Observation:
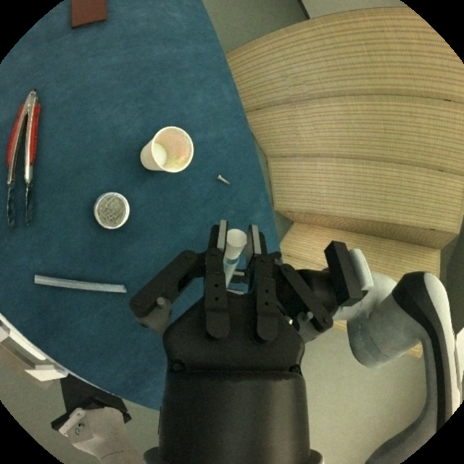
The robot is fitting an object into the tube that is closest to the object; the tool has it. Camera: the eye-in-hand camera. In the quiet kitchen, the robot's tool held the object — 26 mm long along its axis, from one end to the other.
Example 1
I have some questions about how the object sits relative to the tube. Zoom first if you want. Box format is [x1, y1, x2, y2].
[180, 210, 280, 310]
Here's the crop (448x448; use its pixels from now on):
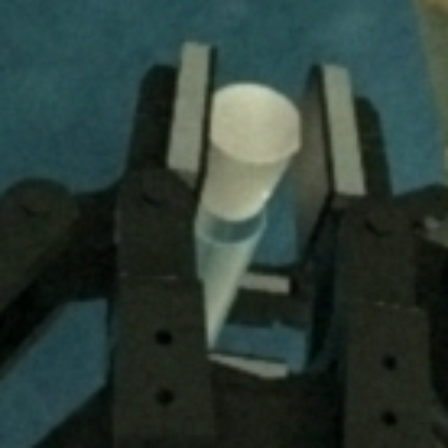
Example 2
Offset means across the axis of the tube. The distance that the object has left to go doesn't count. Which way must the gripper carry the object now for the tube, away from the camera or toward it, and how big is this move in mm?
Away from the camera, 6.5 mm.
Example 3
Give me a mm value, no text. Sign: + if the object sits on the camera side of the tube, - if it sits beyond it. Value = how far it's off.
6.5
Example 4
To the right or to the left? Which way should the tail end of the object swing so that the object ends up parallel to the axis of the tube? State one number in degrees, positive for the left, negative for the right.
-1
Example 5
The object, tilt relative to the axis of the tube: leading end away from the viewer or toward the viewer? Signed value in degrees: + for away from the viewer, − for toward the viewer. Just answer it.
2
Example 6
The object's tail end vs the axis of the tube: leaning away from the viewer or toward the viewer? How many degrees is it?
2 degrees toward
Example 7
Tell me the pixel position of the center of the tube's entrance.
(224, 209)
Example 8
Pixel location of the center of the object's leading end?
(230, 193)
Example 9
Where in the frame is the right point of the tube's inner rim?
(261, 222)
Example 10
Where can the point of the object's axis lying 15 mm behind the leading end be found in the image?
(243, 154)
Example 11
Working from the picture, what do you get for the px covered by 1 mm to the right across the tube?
4.1
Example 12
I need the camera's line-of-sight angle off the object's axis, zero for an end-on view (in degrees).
36
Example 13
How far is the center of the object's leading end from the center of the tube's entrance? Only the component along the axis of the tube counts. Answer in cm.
1.51 cm
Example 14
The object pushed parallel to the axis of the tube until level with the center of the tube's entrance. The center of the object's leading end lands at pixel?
(217, 229)
